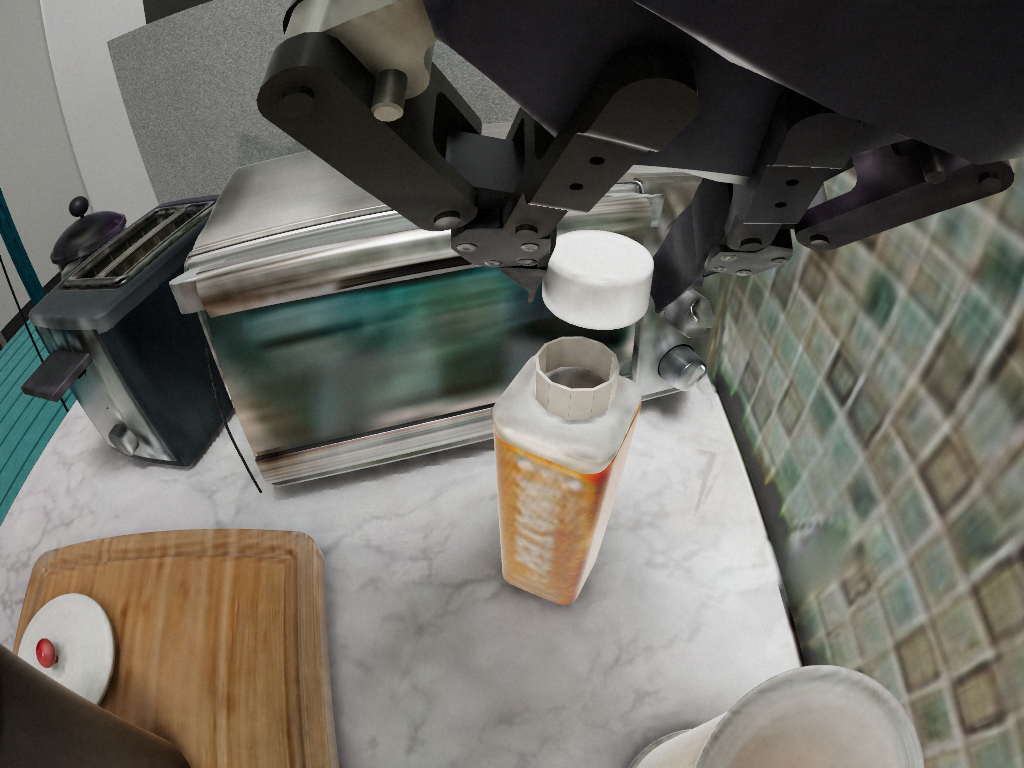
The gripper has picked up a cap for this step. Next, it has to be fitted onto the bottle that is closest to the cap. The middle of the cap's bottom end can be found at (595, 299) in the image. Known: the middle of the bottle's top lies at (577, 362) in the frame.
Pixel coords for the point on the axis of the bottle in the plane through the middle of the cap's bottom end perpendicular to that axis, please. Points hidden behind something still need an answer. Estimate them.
(583, 300)

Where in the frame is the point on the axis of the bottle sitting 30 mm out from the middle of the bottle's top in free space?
(583, 304)

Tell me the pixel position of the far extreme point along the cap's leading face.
(597, 272)

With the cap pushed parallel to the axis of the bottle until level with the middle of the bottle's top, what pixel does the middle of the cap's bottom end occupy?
(587, 360)

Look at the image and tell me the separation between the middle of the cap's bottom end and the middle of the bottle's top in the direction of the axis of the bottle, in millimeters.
31.9 mm

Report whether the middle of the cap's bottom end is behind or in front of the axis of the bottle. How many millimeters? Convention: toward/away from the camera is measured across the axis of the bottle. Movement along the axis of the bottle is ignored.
Behind, 1.7 mm

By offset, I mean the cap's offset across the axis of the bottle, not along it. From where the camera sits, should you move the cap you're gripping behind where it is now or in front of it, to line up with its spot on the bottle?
In front

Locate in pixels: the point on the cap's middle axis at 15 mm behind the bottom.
(599, 266)
